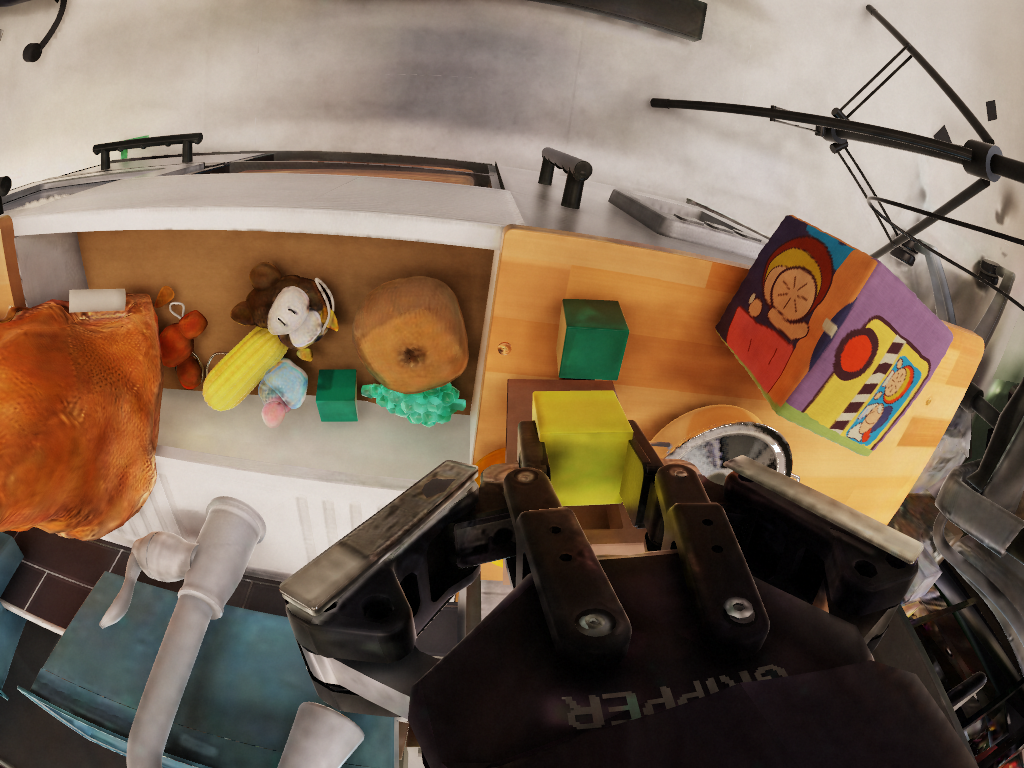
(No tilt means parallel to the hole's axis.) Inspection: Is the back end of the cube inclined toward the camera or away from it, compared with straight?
The back end is inclined 4° away from the camera.
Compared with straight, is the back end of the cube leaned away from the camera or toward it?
Away from the camera
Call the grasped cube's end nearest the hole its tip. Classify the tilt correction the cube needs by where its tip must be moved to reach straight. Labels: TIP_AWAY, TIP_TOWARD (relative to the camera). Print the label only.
TIP_AWAY
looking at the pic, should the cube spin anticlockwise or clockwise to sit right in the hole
clockwise
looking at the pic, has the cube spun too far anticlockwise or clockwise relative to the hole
anticlockwise
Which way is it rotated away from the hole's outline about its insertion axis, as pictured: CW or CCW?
CCW
